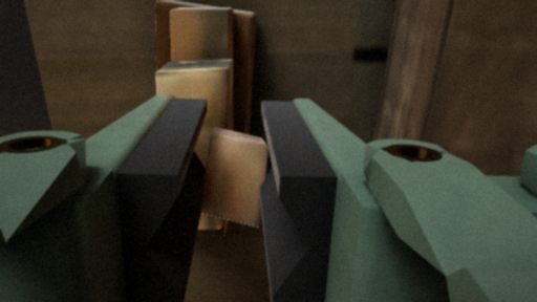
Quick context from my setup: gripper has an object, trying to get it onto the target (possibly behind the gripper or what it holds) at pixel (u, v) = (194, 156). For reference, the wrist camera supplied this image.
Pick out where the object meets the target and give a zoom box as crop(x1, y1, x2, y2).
crop(100, 0, 390, 290)
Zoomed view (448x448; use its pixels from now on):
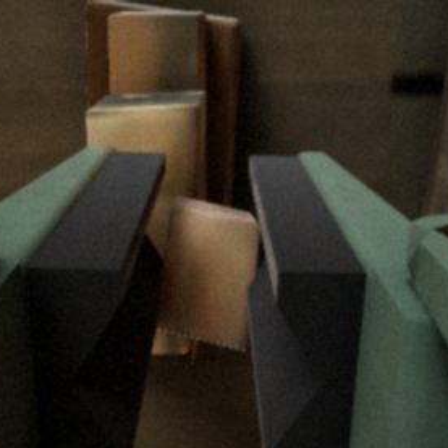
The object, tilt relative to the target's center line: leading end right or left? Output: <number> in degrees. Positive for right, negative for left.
0.0
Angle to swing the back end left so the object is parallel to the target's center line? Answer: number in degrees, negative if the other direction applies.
0.0
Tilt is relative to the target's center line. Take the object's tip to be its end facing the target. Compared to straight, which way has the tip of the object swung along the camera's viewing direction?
Away from the camera
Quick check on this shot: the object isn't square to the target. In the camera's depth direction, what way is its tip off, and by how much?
Away from the camera, 13.6°
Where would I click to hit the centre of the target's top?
(146, 240)
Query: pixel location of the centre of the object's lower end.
(209, 262)
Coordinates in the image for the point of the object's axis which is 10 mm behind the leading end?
(208, 275)
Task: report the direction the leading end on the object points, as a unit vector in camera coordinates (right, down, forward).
[-0.07, -0.15, 0.99]
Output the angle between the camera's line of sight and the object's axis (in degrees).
11.1°
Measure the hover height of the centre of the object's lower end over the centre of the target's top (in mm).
4 mm
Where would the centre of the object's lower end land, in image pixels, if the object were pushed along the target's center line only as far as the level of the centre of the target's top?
(211, 252)
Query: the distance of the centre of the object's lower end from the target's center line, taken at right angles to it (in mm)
11 mm
